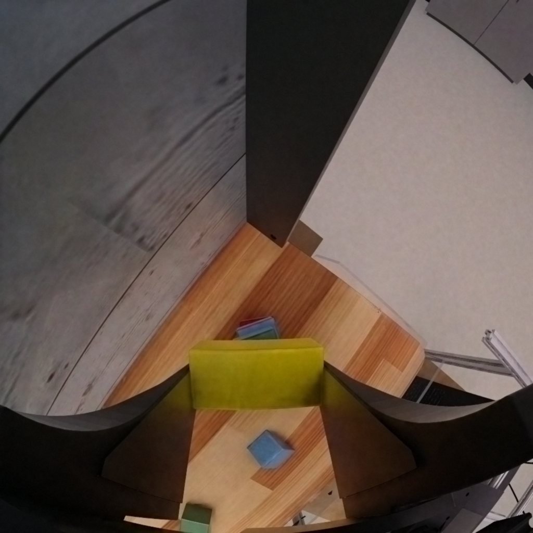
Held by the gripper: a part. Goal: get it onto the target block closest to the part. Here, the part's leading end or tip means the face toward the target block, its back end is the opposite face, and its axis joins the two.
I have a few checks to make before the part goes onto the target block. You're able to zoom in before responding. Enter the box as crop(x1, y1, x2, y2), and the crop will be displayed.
crop(180, 230, 380, 430)
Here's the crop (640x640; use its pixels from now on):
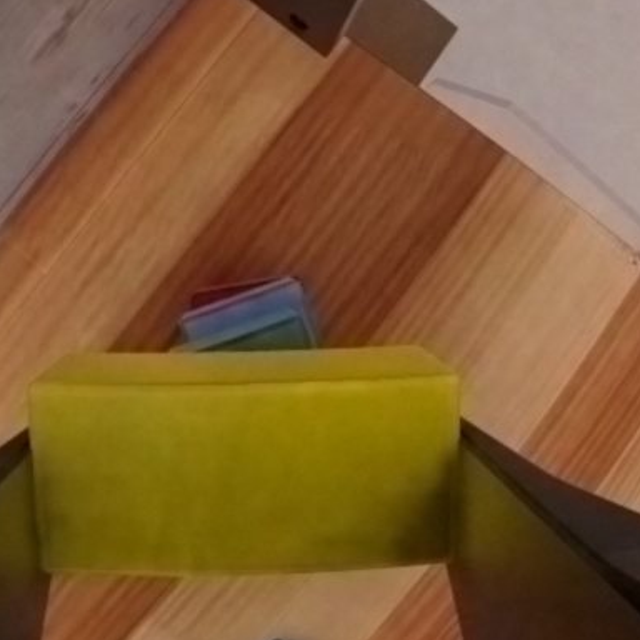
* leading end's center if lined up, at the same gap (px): (261, 430)

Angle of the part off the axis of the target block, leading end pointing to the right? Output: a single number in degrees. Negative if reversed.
+1

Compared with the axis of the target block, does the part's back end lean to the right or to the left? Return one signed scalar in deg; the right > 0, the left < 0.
-1

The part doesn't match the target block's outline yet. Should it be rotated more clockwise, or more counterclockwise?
It should be rotated more counterclockwise.

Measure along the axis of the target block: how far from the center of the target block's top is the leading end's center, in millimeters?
Can't tell exactly when looking along the axis: roughly 7 to 25 mm. A look from the side would help.

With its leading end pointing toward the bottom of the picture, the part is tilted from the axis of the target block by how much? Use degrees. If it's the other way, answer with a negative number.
-3
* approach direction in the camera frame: [-0.06, 0.16, 0.98]
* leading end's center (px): (245, 433)
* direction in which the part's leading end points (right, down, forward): [-0.04, 0.11, 0.99]
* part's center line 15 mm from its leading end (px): (245, 457)
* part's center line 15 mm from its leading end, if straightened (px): (248, 452)
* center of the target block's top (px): (256, 409)
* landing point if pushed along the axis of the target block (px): (242, 411)
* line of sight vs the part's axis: 14 deg

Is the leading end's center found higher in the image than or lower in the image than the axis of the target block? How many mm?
0 mm
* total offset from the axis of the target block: 3 mm
